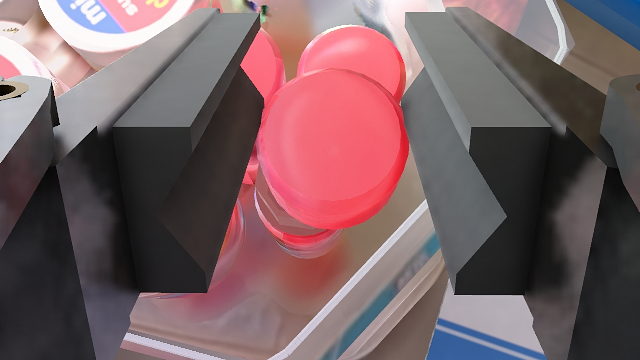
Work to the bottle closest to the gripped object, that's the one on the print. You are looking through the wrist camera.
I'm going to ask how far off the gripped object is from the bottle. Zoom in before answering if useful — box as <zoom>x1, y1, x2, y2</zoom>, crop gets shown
<zoom>230, 30, 520, 320</zoom>
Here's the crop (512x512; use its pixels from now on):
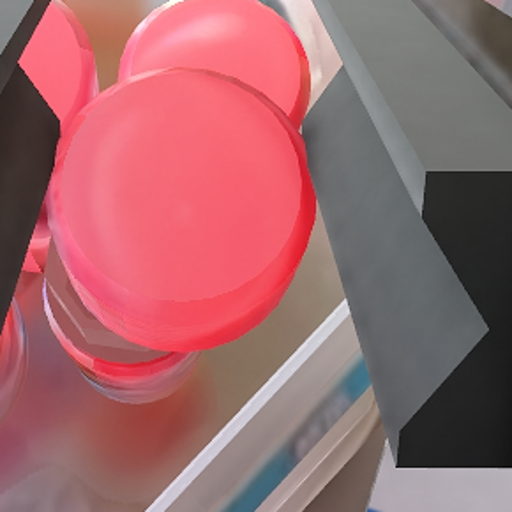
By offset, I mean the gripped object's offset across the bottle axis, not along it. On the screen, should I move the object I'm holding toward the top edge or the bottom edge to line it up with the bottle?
top
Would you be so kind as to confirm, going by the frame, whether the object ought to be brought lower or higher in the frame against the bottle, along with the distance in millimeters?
Higher, 2.2 mm
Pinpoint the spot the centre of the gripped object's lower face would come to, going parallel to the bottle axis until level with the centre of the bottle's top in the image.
[177, 271]
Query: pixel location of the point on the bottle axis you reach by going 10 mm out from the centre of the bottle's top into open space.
[123, 240]
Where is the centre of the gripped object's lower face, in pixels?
[180, 234]
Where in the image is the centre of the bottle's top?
[125, 256]
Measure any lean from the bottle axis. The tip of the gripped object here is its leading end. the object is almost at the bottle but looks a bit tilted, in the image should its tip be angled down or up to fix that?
its tip should be angled up.
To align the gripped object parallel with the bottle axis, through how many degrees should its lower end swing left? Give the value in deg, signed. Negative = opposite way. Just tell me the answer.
1
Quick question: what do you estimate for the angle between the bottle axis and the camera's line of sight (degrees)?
12 deg
